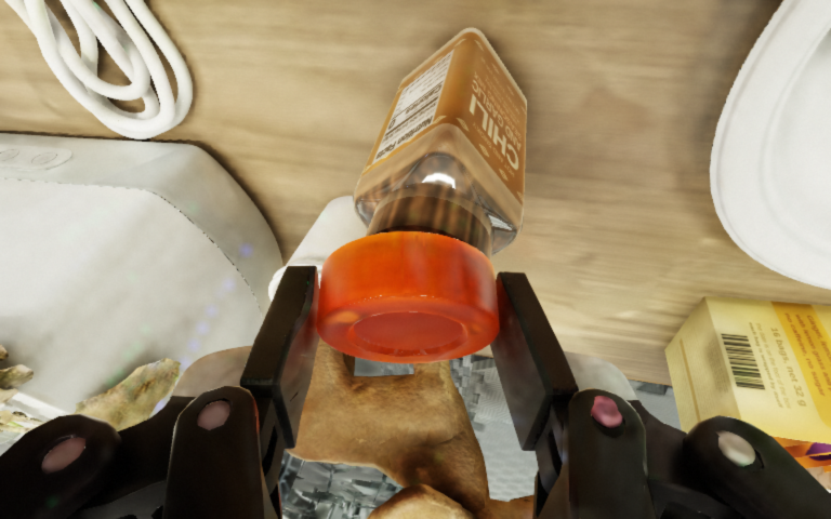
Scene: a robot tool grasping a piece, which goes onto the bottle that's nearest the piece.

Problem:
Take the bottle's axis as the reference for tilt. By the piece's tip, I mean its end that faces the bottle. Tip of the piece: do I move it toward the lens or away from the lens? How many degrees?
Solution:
Away from the lens, 7°
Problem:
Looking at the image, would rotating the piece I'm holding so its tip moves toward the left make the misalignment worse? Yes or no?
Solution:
Yes
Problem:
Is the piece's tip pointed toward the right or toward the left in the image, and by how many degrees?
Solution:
Toward the left, 12°
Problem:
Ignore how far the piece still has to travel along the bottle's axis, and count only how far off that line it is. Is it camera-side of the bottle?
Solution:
Yes.
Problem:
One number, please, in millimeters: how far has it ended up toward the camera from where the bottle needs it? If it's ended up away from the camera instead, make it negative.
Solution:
+6 mm
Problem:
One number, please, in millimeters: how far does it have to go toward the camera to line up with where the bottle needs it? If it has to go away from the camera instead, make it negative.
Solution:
-6 mm
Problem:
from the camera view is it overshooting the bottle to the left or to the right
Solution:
to the left
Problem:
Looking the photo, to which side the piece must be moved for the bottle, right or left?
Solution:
Right
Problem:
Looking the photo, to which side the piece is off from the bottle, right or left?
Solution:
Left
